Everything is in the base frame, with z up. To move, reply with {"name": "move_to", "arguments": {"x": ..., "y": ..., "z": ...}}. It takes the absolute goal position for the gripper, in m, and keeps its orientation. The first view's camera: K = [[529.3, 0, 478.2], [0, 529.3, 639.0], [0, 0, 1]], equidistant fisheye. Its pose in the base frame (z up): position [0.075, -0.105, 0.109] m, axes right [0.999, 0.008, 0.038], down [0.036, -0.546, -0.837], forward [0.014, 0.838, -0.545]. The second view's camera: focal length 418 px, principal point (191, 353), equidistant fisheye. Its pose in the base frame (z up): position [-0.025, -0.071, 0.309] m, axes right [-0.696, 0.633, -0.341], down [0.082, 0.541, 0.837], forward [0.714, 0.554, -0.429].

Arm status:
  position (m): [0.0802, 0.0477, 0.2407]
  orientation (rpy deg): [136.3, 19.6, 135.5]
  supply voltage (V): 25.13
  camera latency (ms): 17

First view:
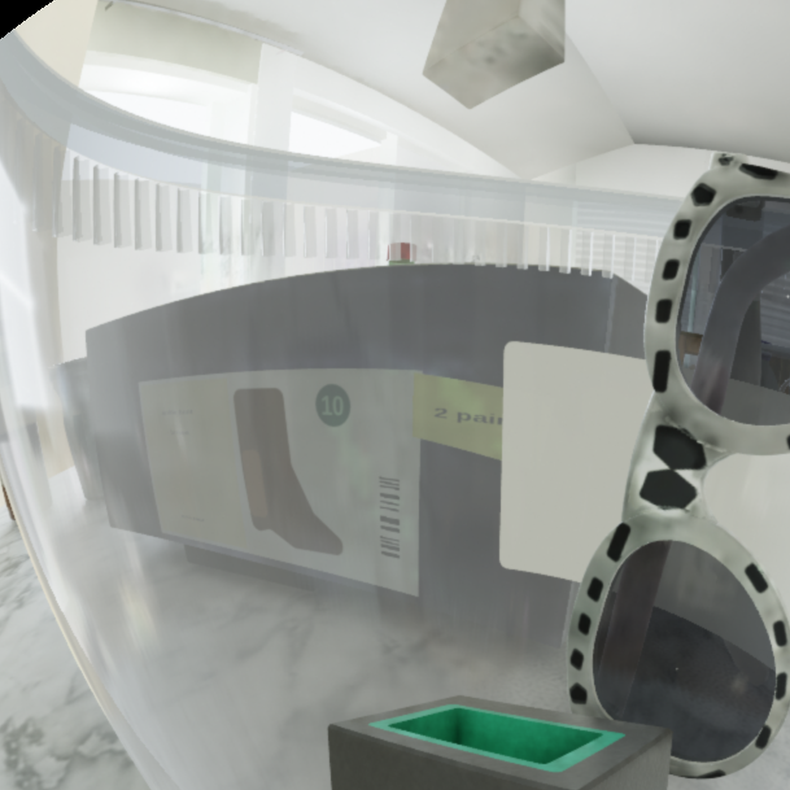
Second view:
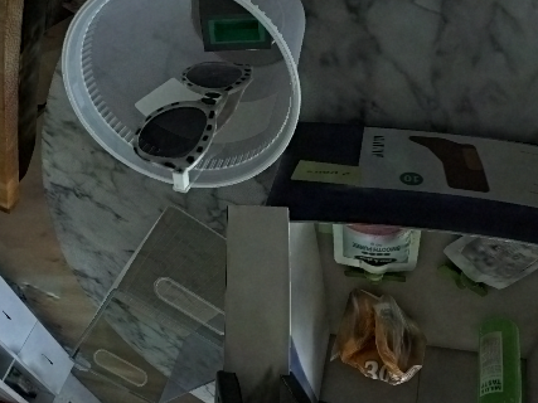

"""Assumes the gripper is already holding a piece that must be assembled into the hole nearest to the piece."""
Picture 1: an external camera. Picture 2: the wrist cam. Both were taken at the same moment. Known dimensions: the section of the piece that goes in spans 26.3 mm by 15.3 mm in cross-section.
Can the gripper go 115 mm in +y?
{"name": "move_to", "arguments": {"x": 0.0802, "y": 0.1627, "z": 0.2407}}

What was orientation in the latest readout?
[136.3, 19.6, 135.5]

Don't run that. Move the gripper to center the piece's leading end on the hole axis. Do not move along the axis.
{"name": "move_to", "arguments": {"x": 0.0806, "y": 0.0481, "z": 0.2405}}
